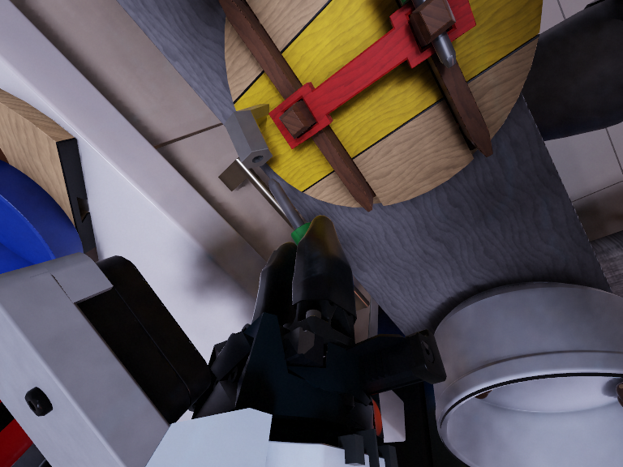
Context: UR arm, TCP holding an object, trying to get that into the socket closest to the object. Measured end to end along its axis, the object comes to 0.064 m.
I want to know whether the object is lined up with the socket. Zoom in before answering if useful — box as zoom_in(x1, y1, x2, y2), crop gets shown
zoom_in(240, 150, 340, 250)
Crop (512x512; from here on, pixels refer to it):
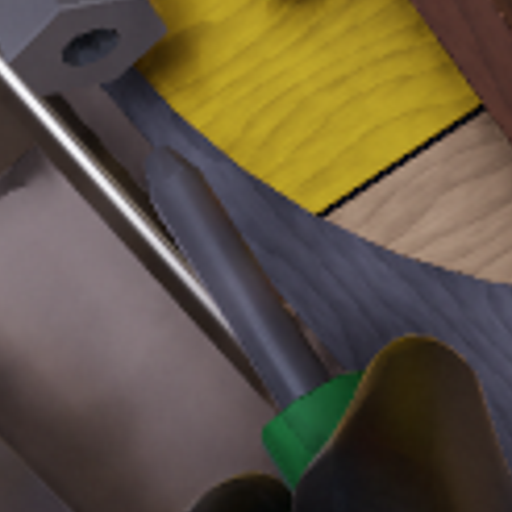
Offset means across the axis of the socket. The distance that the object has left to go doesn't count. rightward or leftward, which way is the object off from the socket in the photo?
rightward
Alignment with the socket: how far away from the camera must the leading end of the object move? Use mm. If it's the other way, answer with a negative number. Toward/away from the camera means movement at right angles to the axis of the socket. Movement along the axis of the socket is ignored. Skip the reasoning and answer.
0
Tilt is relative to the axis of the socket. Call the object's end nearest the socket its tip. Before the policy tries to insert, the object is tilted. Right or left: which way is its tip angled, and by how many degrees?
Left, 7 degrees
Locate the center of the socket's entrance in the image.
(90, 47)
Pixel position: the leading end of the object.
(156, 155)
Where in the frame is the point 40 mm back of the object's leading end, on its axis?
(319, 415)
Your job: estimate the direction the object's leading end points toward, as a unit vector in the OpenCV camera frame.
[-0.53, -0.83, 0.18]
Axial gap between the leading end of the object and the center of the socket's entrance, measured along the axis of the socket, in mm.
17 mm
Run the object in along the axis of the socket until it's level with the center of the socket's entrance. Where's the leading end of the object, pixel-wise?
(103, 42)
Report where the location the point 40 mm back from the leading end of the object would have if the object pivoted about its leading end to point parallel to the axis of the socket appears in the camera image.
(285, 434)
